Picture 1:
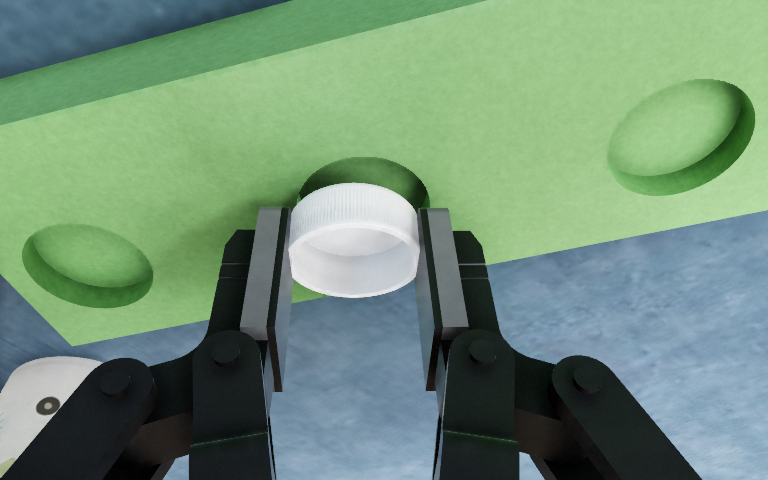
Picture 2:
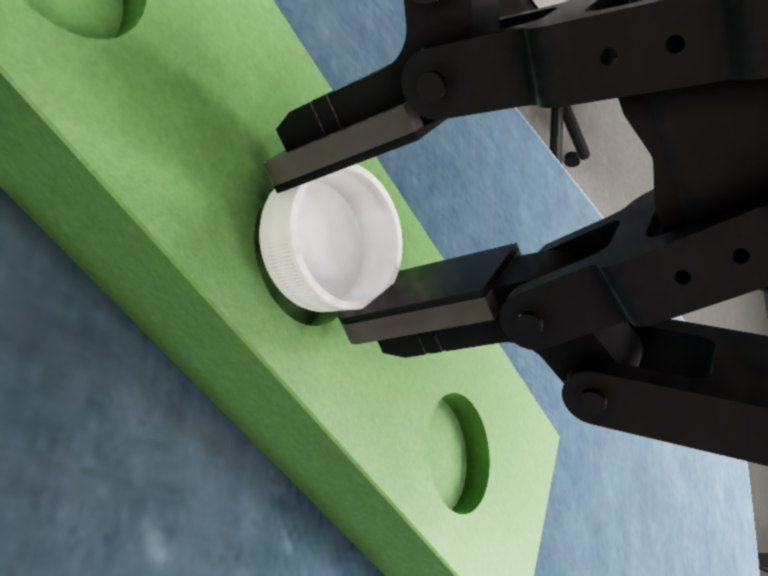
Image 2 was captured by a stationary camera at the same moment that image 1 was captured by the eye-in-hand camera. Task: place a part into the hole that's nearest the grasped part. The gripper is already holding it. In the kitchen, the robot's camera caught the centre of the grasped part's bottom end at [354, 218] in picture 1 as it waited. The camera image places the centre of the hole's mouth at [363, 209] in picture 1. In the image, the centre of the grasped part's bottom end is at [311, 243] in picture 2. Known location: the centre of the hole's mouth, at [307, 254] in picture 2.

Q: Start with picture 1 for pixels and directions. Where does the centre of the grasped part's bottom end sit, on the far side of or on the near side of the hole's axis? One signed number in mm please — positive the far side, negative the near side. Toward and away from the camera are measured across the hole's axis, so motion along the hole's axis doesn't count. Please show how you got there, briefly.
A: Picture 1: leading end at [354, 218], hole at [363, 209]
Picture 2: leading end at [311, 243], hole at [307, 254]
Let g be the gap along the axis, d the offset away from picture 1's camera, and s the offset to the right in picture 1
s ≈ -2.4 mm
In picture 1 it looks 2.2 mm out along the axis: 0.67 g + 0.74 d + 0.01 s = 2.2
In picture 2 it looks 1.7 mm out along the axis: 0.77 g - 0.61 d + 0.17 s = 1.7
Solving: g = 3.0 mm, d = 0.3 mm
So: 0.3
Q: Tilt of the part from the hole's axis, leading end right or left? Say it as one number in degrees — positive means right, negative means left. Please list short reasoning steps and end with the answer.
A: Leading end at [354, 218]
10 mm back along its center line: [354, 252]
If it were straight, that would be at [354, 247]
The difference has a component of 0.1 px left
At about 4.23 px/mm, that's 0.1 / 4.23 = 0.0 mm
Its rear end leans asin(0.0 / 10) = 0° that way
So: 0
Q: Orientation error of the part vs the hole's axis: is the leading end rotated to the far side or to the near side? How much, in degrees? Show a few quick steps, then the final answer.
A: If it were straight, the part would be seen about 43° from end-on
It's seen about 54° from end-on
Its rear end leans 54 - 43 = 11° to the far side, so its leading end points to the near side
So: 11 deg to the near side
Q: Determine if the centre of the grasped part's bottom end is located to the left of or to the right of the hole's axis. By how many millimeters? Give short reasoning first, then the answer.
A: Leading end at [354, 218], hole at [363, 209]
Gap along the axis ≈ 3.0 mm
Pushed straight in, it lands at [354, 210]
Its miss has a component of 9.6 px left
Scale that way ≈ 4.02 px/mm
Offset = 9.6 / 4.02 = 2.4 mm
So: 2.4 mm left
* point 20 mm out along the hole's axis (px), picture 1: [364, 268]
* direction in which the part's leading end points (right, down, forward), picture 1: [-0.03, -0.83, 0.56]
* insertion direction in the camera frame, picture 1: [-0.03, -0.70, 0.71]
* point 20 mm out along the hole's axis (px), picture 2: [376, 234]
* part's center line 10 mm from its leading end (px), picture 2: [340, 236]
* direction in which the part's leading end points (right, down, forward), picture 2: [-0.70, 0.10, 0.70]
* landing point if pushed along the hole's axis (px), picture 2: [301, 246]
